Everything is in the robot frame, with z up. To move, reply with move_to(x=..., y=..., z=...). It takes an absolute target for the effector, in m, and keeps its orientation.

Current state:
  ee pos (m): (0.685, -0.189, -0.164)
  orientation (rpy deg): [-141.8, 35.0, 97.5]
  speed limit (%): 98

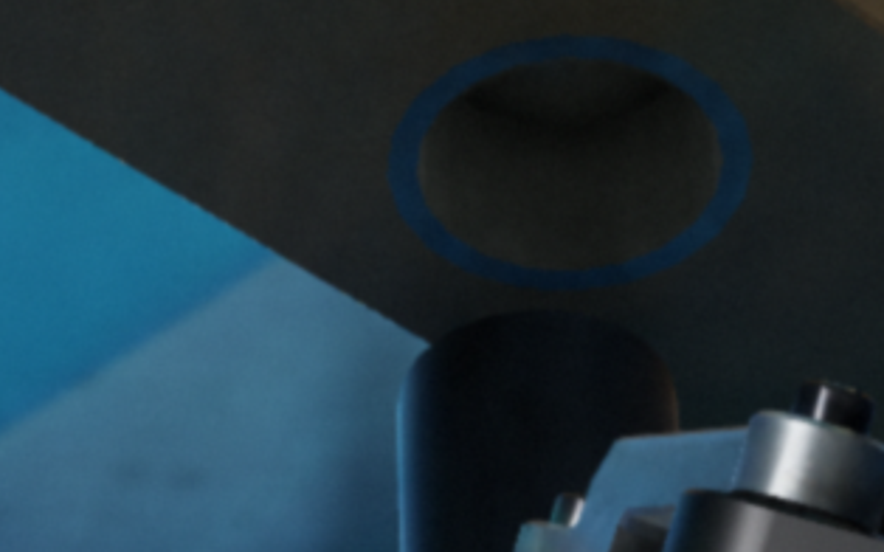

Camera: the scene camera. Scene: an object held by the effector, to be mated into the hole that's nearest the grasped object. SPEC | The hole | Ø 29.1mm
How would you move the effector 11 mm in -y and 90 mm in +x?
move_to(x=0.775, y=-0.200, z=-0.164)

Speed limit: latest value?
98%
